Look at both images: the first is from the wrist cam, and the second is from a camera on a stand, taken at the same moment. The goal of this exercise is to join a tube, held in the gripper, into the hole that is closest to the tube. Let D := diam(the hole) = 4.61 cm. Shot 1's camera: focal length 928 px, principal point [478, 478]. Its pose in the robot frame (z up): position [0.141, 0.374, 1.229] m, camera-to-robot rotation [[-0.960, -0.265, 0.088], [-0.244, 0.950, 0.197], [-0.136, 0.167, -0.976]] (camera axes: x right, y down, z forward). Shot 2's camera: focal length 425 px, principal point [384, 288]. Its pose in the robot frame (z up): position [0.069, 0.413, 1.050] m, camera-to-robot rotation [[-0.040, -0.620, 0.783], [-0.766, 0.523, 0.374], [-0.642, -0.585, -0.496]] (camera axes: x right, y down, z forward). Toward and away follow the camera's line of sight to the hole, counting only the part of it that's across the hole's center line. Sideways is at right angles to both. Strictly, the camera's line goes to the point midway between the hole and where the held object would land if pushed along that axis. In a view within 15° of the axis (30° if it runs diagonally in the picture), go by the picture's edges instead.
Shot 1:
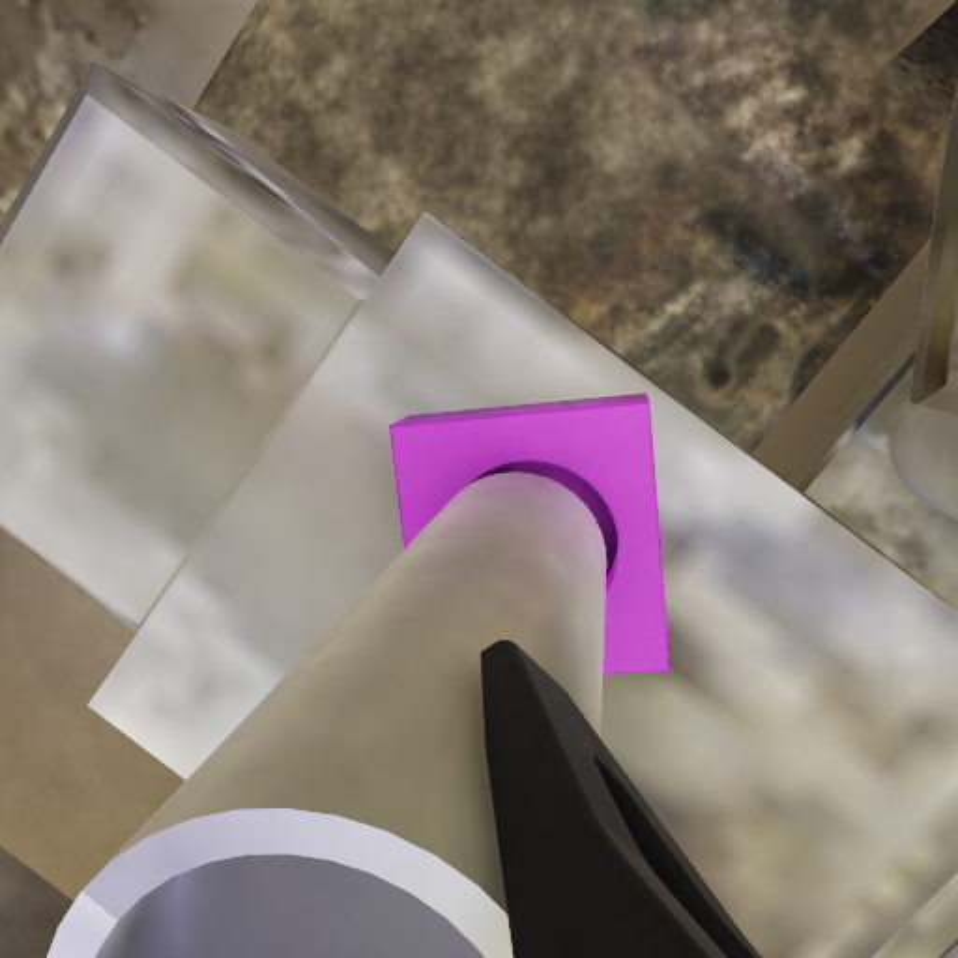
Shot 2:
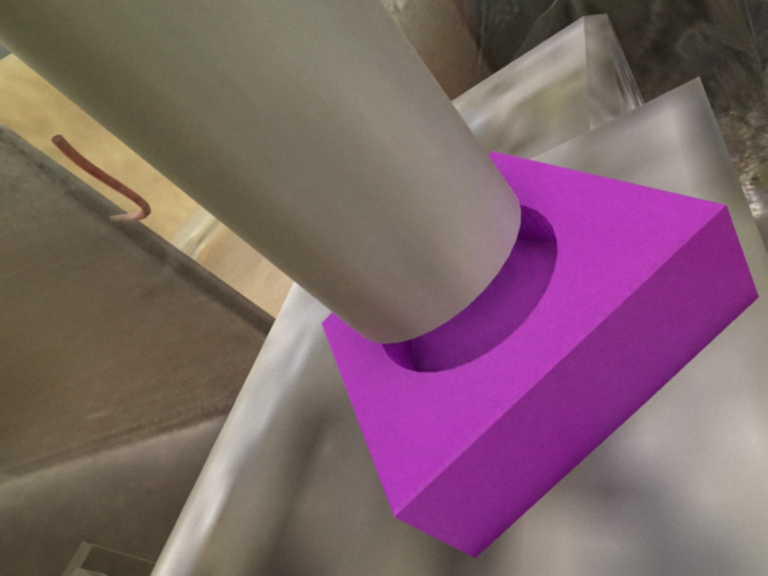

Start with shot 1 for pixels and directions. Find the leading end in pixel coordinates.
[516, 560]

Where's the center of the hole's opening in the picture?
[530, 547]

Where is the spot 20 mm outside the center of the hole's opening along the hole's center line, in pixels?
[523, 567]

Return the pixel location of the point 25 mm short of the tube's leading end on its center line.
[505, 587]

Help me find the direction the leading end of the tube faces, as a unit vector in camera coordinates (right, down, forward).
[0.14, -0.16, 0.98]

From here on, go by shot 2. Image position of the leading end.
[426, 256]

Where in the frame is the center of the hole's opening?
[456, 281]

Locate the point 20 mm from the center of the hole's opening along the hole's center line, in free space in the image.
[402, 223]

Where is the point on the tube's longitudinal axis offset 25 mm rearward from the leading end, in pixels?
[350, 175]

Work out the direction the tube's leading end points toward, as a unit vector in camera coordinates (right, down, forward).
[0.64, 0.59, 0.49]

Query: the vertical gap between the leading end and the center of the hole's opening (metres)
0.0088

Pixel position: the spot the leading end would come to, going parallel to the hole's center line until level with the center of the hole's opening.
[448, 279]

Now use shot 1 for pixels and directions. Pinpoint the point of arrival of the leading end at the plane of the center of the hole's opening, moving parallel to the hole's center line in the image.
[519, 551]

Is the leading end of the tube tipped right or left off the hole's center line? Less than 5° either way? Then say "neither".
neither

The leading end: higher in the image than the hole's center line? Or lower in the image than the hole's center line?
lower

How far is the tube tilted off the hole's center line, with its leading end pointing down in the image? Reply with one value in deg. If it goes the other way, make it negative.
0.4

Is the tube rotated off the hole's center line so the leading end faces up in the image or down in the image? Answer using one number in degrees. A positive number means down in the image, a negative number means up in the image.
0.4

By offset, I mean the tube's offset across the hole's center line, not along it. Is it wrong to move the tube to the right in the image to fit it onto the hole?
No

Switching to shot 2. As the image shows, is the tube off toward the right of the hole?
No

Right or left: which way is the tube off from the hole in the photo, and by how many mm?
Left, 1.2 mm
